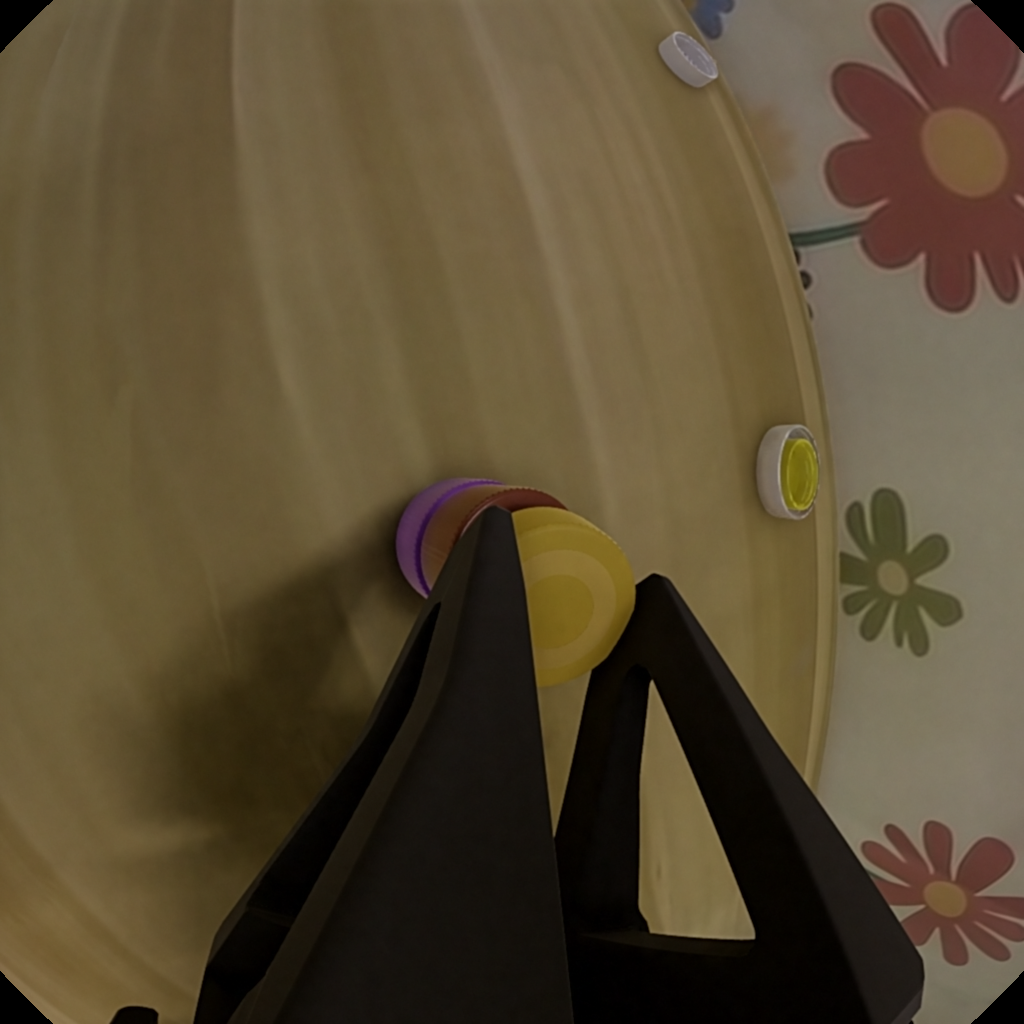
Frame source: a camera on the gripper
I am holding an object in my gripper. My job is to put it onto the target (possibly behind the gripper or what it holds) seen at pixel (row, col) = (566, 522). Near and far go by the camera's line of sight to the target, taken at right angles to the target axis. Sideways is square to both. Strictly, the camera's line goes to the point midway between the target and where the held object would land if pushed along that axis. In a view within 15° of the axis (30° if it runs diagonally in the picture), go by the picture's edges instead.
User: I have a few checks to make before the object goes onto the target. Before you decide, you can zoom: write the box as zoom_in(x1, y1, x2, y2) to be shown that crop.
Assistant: zoom_in(360, 430, 720, 790)
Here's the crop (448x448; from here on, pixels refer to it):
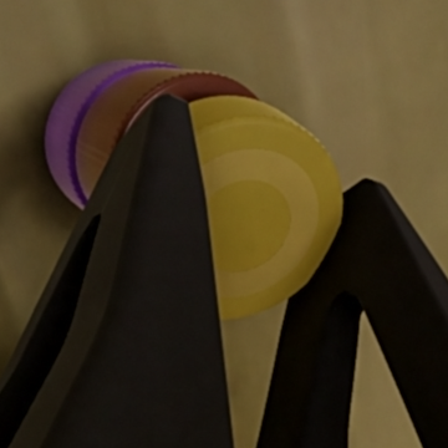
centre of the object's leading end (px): [219, 196]
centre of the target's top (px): [202, 169]
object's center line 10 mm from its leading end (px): [242, 226]
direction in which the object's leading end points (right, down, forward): [-0.24, -0.24, 0.94]
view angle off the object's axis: 29°
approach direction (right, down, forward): [-0.46, -0.08, 0.89]
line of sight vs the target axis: 31°
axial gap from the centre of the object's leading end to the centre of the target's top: 6 mm
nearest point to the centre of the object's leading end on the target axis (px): [221, 176]
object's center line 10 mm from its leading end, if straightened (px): [259, 213]
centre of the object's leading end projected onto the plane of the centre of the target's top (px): [201, 188]
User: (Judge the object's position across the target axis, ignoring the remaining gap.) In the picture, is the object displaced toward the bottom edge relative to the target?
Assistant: Yes
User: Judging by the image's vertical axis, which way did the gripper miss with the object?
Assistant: Down
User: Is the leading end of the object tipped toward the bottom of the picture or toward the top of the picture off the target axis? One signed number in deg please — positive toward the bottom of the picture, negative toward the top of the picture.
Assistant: -14
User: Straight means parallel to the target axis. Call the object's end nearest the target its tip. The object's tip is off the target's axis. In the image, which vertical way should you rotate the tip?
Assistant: Down
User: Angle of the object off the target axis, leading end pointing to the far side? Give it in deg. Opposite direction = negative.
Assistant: 8
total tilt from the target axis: 16°
